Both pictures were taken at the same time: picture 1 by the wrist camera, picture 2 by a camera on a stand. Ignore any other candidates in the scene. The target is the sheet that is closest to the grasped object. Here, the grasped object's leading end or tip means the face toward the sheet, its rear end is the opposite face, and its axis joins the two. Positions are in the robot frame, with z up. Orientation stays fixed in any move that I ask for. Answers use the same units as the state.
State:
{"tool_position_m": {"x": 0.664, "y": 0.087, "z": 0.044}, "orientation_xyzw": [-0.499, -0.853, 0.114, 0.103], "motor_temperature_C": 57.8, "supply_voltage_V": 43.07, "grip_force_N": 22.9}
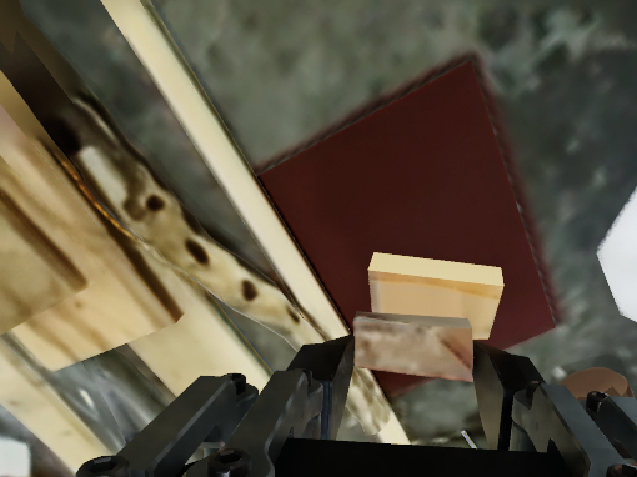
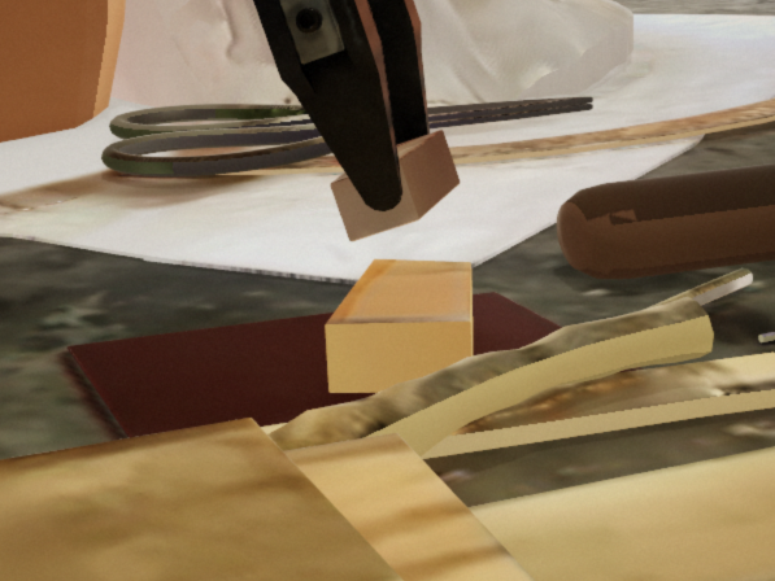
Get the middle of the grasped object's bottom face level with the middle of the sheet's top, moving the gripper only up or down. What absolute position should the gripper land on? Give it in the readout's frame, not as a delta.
{"x": 0.664, "y": 0.087, "z": 0.006}
